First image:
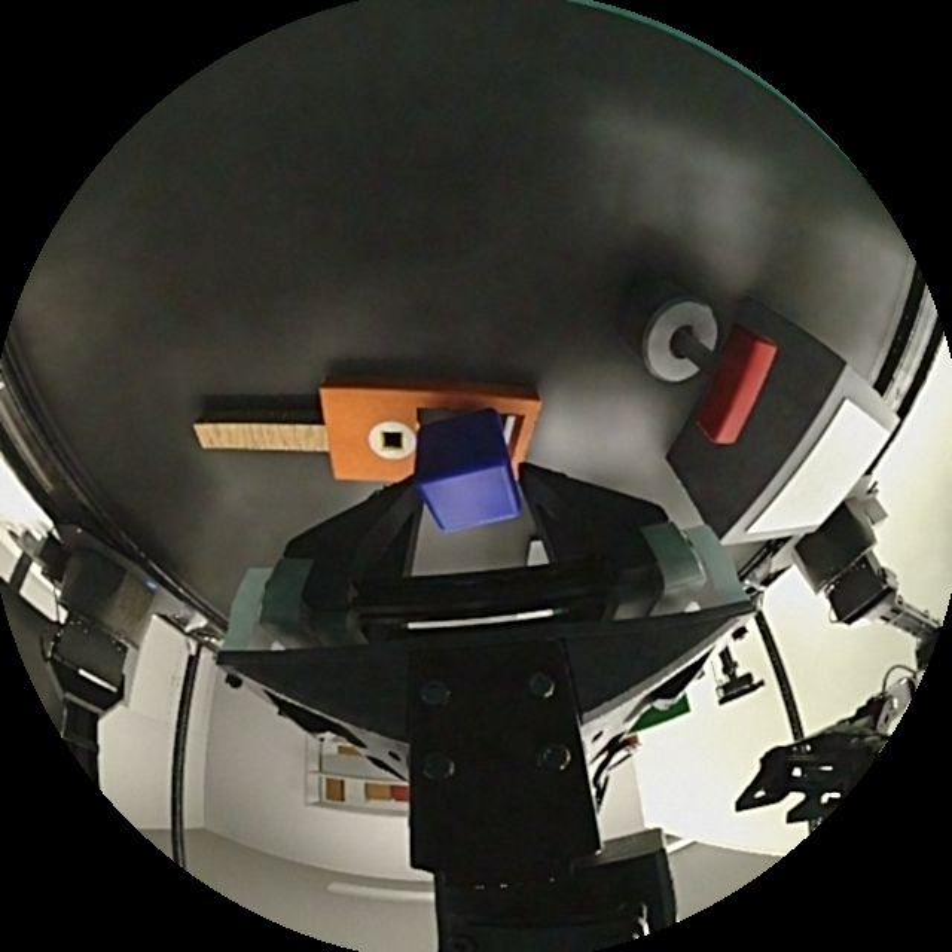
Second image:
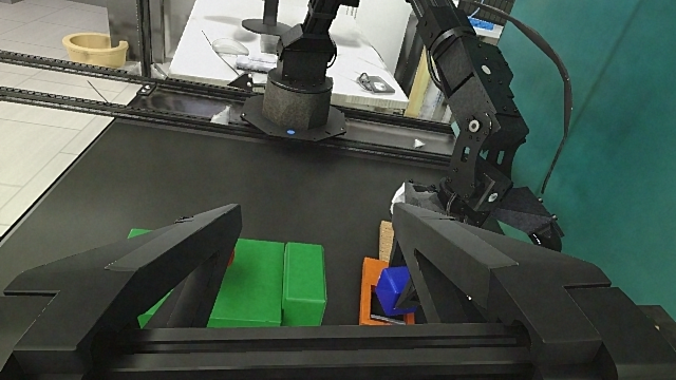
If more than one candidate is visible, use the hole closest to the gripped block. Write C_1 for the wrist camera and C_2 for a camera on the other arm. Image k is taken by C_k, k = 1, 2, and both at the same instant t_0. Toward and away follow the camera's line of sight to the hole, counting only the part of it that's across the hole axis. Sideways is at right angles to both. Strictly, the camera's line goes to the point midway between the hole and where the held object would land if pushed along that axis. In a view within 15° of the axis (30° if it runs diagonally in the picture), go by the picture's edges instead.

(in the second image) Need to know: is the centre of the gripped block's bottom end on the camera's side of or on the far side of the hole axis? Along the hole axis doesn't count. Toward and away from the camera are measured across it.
far side

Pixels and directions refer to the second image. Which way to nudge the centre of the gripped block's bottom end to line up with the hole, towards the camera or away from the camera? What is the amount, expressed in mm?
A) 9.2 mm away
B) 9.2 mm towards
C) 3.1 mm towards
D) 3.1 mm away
C

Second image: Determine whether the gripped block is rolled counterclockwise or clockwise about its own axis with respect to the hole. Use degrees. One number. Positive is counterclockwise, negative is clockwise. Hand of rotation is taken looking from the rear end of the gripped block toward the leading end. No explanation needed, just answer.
+22

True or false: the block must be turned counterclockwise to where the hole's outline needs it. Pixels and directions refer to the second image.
False

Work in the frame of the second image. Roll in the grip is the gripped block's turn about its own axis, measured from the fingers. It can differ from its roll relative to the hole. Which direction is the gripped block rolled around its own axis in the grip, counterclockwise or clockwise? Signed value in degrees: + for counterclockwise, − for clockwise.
+11
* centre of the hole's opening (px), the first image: (466, 444)
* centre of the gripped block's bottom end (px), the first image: (465, 442)
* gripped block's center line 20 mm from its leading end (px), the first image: (468, 468)
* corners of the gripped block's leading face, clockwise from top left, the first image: (417, 424), (494, 403), (508, 459), (440, 476)
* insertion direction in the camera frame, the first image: [-0.08, -0.70, 0.71]
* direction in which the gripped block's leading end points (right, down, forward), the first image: [-0.09, -0.69, 0.72]
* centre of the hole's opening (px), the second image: (388, 304)
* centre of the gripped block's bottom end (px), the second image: (394, 301)
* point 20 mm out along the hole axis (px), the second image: (392, 293)
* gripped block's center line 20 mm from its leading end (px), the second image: (398, 290)
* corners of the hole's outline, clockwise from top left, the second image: (371, 284), (405, 291), (407, 327), (369, 319)
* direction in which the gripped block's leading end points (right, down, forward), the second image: [-0.21, 0.81, 0.55]
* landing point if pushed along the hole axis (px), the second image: (393, 304)
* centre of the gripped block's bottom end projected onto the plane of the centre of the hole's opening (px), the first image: (464, 436)
